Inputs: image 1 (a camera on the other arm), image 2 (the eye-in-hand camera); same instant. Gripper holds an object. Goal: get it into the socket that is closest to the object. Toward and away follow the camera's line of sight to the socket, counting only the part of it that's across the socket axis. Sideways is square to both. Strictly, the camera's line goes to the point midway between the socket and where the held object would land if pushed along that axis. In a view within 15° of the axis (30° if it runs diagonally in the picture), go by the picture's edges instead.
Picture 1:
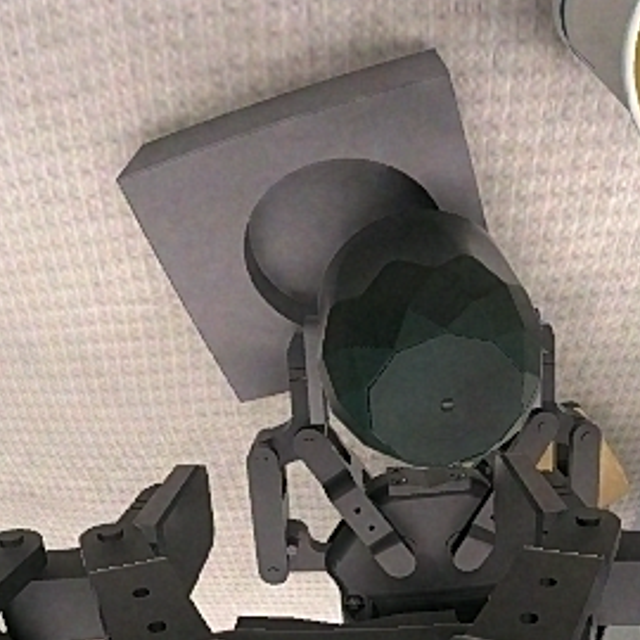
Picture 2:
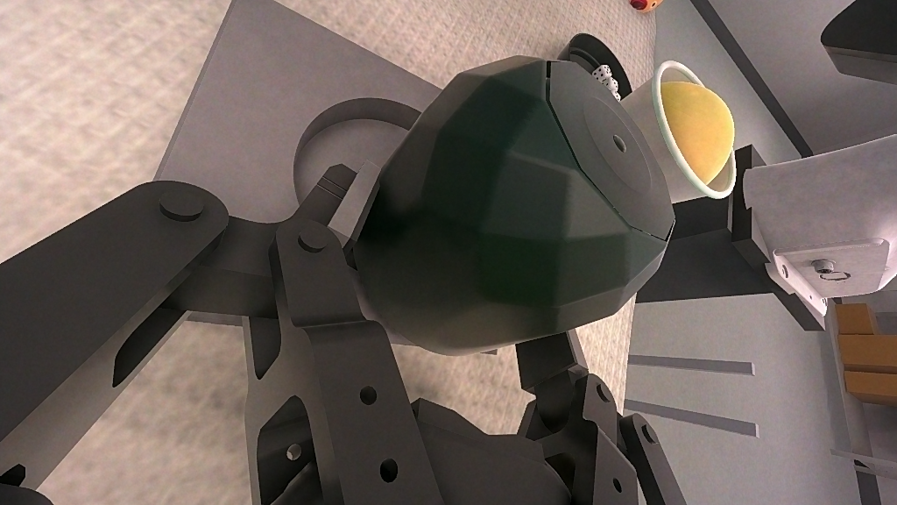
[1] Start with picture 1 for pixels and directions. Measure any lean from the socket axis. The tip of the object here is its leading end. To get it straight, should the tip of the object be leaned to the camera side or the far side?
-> Lean it 11° to the camera side.

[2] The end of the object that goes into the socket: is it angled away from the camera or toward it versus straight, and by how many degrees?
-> Away from the camera, 11°

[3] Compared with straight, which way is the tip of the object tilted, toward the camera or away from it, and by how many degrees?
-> Away from the camera, 11°

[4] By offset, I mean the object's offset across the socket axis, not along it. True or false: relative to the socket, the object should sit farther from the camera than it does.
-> False

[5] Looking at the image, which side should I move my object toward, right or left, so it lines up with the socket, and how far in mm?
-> Left, 25.2 mm

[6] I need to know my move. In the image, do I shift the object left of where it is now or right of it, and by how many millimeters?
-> Left of it, 25.2 mm

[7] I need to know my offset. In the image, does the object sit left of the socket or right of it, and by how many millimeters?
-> Right of it, 25.2 mm
